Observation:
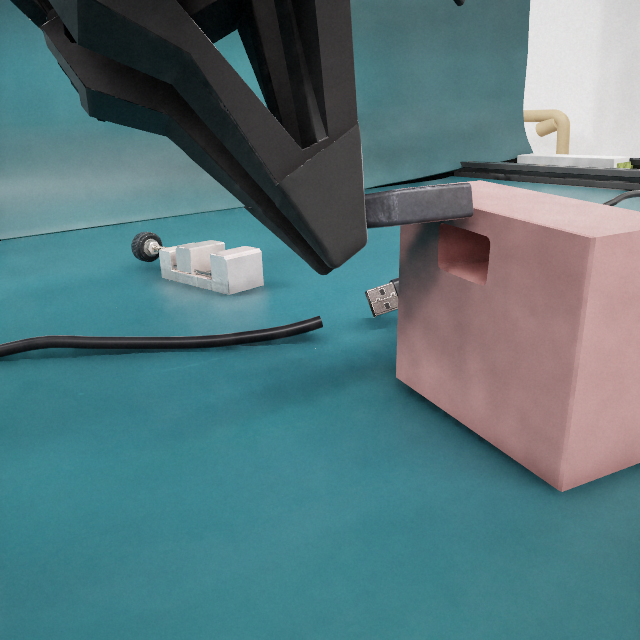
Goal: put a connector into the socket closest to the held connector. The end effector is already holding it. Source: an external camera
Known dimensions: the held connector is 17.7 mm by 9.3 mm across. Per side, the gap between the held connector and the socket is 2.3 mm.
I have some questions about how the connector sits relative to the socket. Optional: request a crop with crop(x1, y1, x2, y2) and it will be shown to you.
crop(300, 100, 550, 350)
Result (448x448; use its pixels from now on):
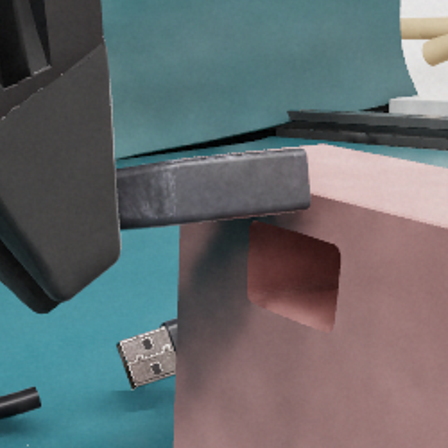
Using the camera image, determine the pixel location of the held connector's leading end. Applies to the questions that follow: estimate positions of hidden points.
x=278, y=183
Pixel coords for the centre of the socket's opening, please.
x=290, y=275
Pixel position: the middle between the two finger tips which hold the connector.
x=83, y=254
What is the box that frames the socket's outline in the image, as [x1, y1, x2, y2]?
[245, 217, 342, 336]
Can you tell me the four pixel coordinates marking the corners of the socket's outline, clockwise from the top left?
x=249, y=217, x=342, y=245, x=334, y=336, x=245, y=301
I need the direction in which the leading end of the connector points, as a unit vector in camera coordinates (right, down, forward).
[0.92, -0.15, 0.36]
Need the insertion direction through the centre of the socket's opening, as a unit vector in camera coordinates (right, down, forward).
[0.89, -0.17, 0.42]
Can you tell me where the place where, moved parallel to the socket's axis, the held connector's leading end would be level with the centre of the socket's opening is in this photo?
x=285, y=182
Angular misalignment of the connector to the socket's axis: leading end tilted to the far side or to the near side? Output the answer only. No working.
Near side
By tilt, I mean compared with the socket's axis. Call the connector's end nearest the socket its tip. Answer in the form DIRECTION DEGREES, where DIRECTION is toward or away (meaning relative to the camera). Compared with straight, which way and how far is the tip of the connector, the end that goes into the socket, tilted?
toward 3.3
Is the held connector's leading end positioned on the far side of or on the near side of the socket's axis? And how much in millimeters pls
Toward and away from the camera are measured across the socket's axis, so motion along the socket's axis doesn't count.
Near side, 1 mm
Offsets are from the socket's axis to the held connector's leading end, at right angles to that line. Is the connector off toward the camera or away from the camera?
toward the camera
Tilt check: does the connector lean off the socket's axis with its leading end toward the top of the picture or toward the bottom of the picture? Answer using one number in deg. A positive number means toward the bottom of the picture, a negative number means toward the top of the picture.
0.9
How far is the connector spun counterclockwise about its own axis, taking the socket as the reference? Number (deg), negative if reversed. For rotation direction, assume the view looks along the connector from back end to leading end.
14.3
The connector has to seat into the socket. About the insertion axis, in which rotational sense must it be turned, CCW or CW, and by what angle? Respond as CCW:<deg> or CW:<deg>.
CW:14.3
